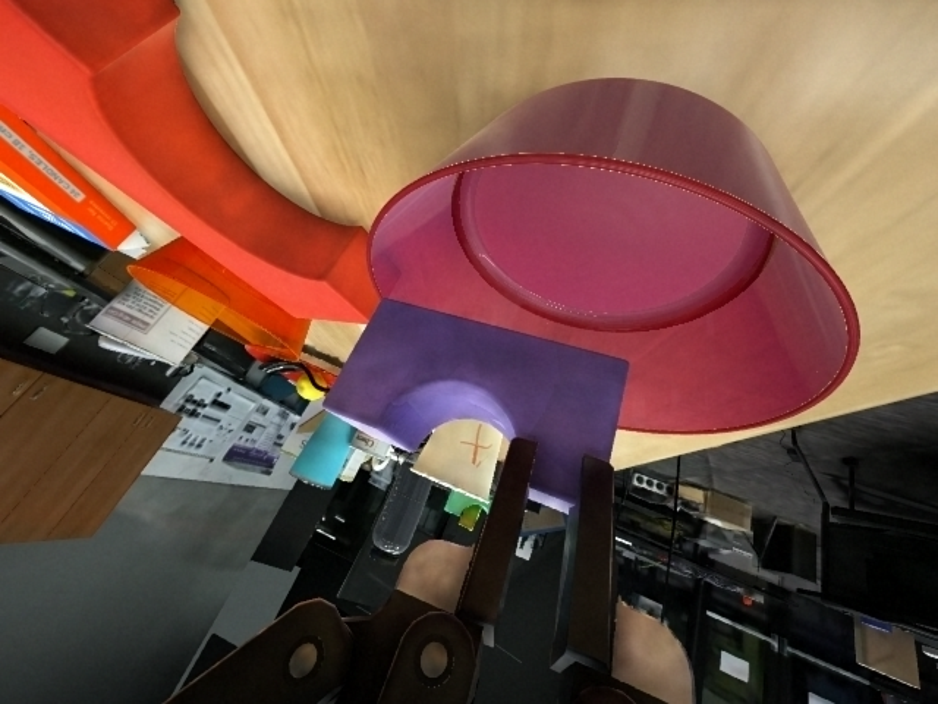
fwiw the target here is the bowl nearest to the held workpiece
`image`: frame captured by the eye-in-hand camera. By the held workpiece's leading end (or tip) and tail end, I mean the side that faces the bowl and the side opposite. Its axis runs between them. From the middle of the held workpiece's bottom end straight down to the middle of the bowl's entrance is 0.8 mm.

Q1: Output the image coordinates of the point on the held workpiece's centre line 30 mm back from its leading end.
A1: (465, 437)

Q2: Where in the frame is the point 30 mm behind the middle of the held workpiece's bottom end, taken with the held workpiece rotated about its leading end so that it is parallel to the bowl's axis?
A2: (464, 436)

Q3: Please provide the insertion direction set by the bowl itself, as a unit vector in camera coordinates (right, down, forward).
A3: [0.37, -0.85, 0.38]

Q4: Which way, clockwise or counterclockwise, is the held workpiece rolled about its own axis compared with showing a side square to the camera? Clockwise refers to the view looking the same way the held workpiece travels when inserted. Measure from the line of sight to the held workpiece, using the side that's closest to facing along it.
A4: Counterclockwise

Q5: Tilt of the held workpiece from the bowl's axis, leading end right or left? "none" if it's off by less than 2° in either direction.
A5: none

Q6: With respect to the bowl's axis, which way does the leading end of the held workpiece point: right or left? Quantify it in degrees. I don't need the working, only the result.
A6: Left, 1°

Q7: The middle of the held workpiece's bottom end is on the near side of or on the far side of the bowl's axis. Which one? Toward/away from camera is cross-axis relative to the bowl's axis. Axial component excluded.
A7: Far side

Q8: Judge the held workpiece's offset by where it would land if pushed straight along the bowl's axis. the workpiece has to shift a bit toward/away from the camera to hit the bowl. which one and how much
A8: toward, 13 mm

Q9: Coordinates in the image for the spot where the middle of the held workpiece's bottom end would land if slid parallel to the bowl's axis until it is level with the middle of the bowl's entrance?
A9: (498, 350)

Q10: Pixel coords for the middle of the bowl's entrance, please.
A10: (552, 350)

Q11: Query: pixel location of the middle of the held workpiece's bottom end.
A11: (497, 352)
